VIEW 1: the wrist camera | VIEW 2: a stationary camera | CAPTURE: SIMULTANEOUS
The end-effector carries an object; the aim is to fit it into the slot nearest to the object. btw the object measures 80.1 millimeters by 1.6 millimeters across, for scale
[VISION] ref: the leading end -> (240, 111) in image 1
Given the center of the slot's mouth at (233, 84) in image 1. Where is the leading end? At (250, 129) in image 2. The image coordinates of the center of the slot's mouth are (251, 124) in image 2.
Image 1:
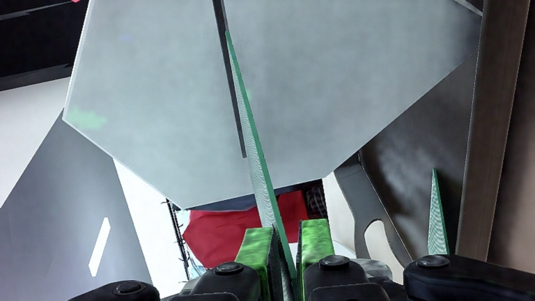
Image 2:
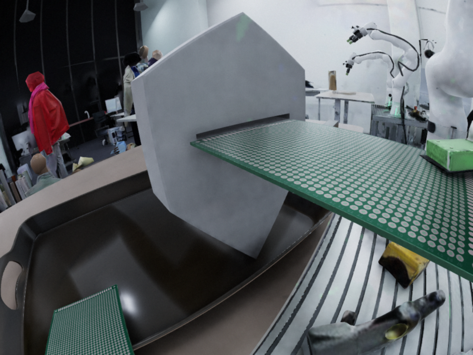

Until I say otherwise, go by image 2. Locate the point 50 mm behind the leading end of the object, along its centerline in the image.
(320, 145)

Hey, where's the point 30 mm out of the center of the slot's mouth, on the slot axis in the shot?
(287, 130)

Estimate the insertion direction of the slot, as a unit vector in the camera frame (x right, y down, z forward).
[-0.63, -0.30, 0.72]

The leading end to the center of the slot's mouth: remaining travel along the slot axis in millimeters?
9 mm

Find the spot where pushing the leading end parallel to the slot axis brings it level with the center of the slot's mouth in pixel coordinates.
(241, 127)

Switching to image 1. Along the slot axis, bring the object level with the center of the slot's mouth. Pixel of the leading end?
(237, 101)

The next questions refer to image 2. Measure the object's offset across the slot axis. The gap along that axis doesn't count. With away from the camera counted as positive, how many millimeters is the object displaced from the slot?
-8 mm

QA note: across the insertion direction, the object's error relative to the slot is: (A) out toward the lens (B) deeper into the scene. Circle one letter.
A

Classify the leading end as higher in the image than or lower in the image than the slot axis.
Lower

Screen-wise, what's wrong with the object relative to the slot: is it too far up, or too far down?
It's too far down on the screen.

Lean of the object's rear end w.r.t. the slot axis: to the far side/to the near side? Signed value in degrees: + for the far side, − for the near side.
-4

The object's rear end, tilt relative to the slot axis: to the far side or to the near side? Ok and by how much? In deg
Near side, 4°

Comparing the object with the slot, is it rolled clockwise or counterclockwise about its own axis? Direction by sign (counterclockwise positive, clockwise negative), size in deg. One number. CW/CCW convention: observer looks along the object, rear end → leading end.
0

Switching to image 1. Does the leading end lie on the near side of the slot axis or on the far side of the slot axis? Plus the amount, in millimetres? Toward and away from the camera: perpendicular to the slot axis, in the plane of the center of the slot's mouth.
Far side, 9 mm

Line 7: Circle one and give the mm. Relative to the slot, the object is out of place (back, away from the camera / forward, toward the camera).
Back, away from the camera, 9 mm
